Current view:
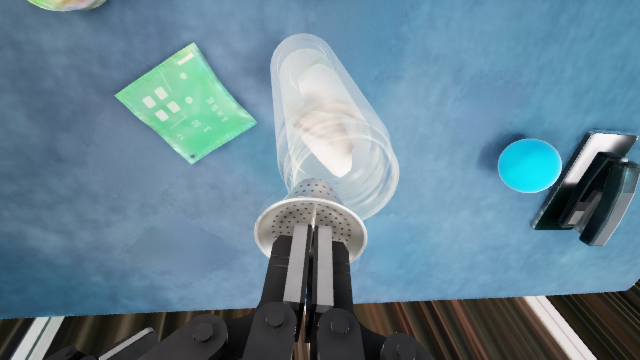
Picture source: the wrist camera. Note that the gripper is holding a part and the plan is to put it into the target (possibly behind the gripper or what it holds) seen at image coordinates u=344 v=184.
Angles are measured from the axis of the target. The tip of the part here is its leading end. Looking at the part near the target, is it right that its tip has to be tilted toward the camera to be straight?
No
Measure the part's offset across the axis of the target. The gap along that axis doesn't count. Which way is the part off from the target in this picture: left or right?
left
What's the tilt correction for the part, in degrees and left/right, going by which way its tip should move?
11.8° left
